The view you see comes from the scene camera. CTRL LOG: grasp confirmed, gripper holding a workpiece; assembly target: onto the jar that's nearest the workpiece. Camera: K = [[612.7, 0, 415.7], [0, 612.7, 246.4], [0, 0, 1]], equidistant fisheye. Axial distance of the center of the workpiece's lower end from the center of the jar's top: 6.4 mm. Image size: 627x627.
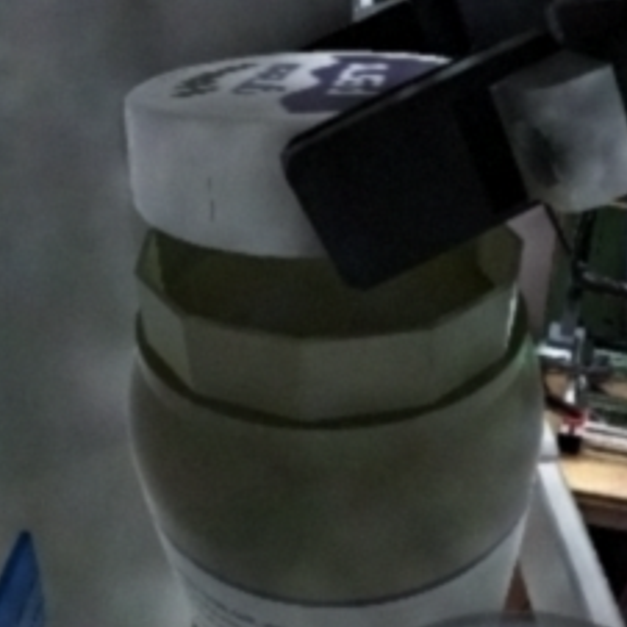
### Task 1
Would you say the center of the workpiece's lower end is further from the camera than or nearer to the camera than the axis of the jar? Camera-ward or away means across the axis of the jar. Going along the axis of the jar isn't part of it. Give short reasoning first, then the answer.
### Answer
Lower end at [330, 172], jar at [328, 233]
Gap along the axis ≈ 6.4 mm
Pushed straight on, it lands at [331, 203]
Its miss has a component of 29.6 px further from the camera
Scale that way ≈ 2.03 px/mm
Offset = 29.6 / 2.03 = 14.6 mm
So: further

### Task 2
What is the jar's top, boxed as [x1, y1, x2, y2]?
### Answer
[138, 173, 523, 340]

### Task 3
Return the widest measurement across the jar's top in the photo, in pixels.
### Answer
386 px

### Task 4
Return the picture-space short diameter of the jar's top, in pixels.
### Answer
167 px

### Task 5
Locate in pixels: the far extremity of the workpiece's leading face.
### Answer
[329, 125]

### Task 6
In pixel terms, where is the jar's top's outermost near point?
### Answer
[331, 342]

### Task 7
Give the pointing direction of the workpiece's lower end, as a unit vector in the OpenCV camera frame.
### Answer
[-0.03, 0.90, 0.42]

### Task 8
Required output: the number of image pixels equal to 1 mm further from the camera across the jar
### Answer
2.3
